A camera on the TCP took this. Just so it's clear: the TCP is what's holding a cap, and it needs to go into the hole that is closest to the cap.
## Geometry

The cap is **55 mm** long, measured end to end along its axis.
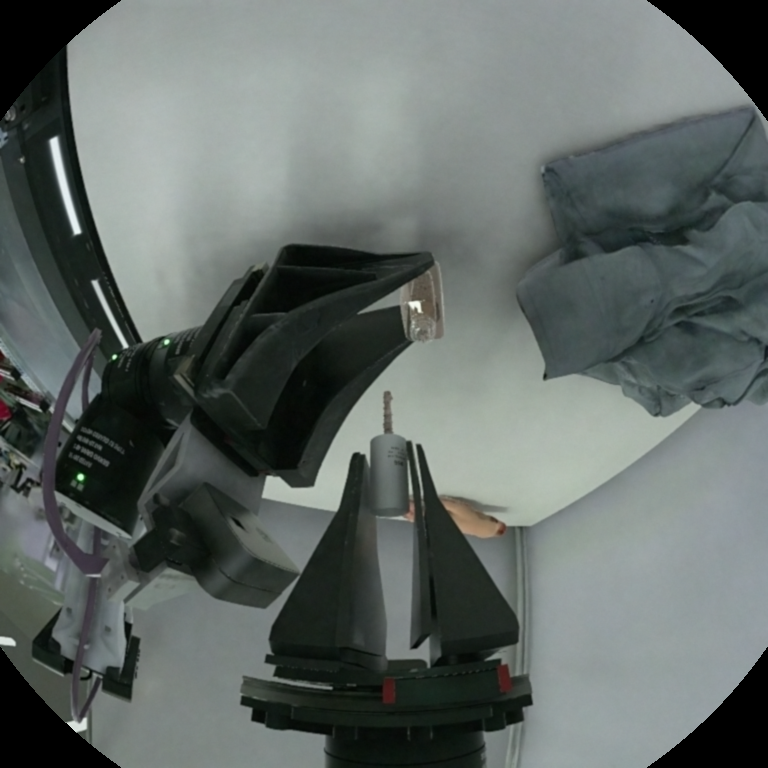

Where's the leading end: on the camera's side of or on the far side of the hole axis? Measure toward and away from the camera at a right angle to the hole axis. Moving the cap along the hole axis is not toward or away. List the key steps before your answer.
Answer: Leading end at [387, 391], hole at [422, 336]
Gap along the axis ≈ 21.0 mm
Pushed straight in, it lands at [390, 357]
Its miss has a component of 23.2 px away from the camera
Scale that way ≈ 1.54 px/mm
Offset = 23.2 / 1.54 = 15.1 mm
Answer: far side
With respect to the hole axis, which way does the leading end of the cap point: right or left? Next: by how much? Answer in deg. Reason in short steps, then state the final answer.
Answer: Leading end at [387, 391]
50 mm back along its center line: [389, 501]
If it were straight, that would be at [376, 500]
The difference has a component of 13.0 px right
At about 2.76 px/mm, that's 13.0 / 2.76 = 4.7 mm
Its rear end leans asin(4.7 / 50) = 5° that way, so its leading end points left
Answer: 5° left
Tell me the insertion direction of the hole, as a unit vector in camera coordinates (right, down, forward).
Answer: [0.08, -0.77, 0.63]
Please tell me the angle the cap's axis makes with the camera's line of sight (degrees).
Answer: 53
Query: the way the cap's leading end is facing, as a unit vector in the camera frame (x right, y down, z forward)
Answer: [-0.01, -0.79, 0.62]
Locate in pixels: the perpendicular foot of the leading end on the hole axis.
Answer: [422, 370]
